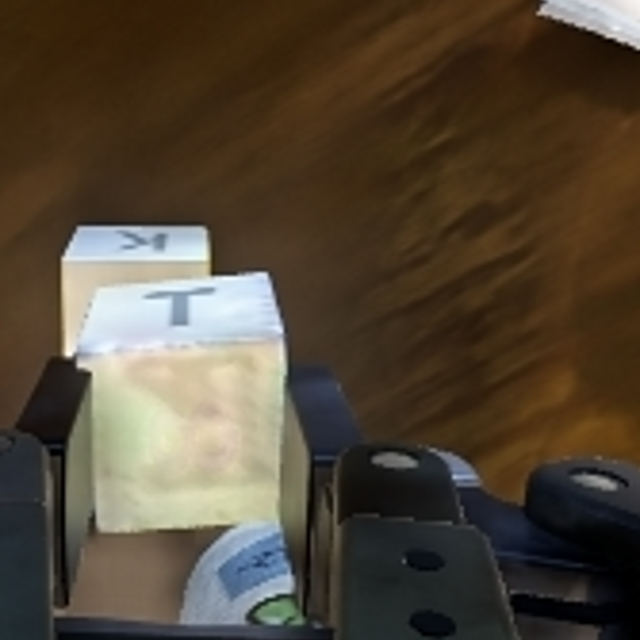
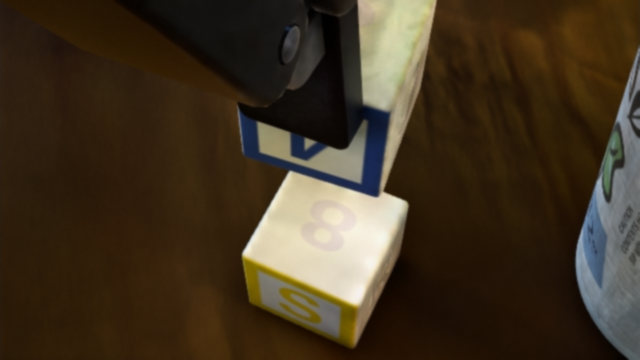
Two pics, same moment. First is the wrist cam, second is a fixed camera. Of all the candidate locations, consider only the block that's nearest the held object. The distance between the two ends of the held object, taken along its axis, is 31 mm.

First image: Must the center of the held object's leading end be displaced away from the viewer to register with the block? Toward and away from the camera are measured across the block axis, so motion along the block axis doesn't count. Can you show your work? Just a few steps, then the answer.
The first image: leading end at (187, 360), block at (134, 329)
The second image: leading end at (333, 121), block at (326, 227)
Let g be the gap along the axis, d the offset away from the first image's camera, and s the offset to the right in the first image
s ≈ 10.3 mm
In the first image it looks 3.8 mm out along the axis: 0.33 g + 0.94 d - 0.07 s = 3.8
In the second image it looks 22.3 mm out along the axis: 0.45 g - 0.42 d + 0.78 s = 22.3
Solving: g = 27.3 mm, d = -4.8 mm
Answer: yes

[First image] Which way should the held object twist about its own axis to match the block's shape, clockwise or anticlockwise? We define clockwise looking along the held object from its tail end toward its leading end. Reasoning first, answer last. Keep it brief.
Across its leading end, its midline runs from (101, 367) to (274, 353)
Matched to the block, that would run from (101, 359) to (274, 362)
So it's rolled about 6° anticlockwise
Answer: clockwise
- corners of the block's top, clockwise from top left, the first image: (59, 257), (210, 259), (206, 399), (63, 395)
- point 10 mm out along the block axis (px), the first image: (131, 346)
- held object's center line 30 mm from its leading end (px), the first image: (187, 434)
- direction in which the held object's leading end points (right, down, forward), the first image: [0.06, -0.34, 0.94]
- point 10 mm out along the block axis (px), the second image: (327, 207)
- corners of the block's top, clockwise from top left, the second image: (297, 153), (411, 200), (359, 308), (239, 255)
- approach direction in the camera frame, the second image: [0.00, 0.50, 0.87]
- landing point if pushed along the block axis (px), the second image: (331, 184)
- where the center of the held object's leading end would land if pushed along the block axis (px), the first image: (188, 312)

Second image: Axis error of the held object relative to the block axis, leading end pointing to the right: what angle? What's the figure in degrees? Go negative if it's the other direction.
0

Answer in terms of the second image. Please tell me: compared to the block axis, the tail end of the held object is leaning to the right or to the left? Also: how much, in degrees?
0°
